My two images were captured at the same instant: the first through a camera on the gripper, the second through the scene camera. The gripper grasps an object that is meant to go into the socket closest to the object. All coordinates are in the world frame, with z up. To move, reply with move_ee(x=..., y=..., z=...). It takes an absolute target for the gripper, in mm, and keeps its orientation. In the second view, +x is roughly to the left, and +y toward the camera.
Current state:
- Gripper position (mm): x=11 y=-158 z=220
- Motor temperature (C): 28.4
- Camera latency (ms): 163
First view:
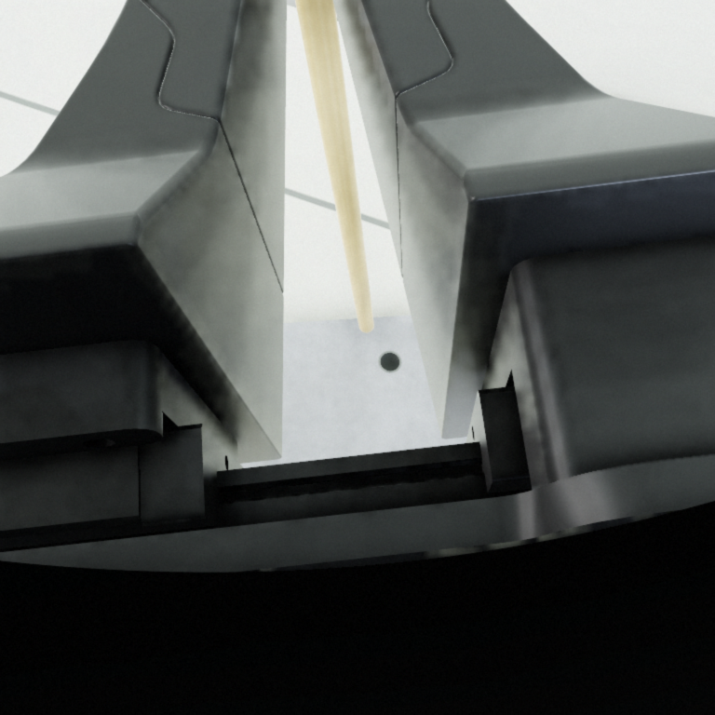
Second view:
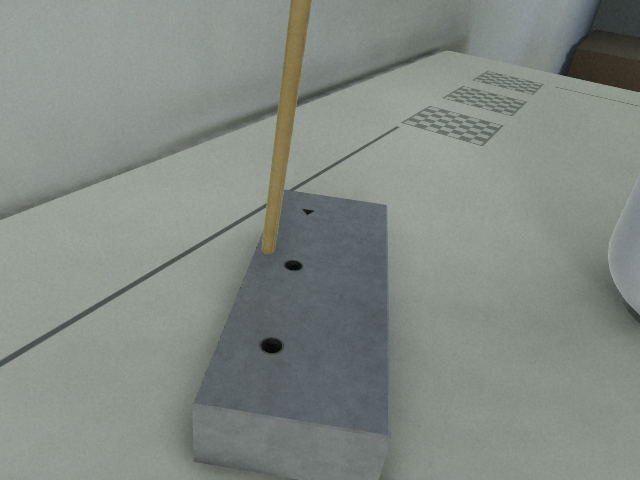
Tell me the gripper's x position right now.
11 mm
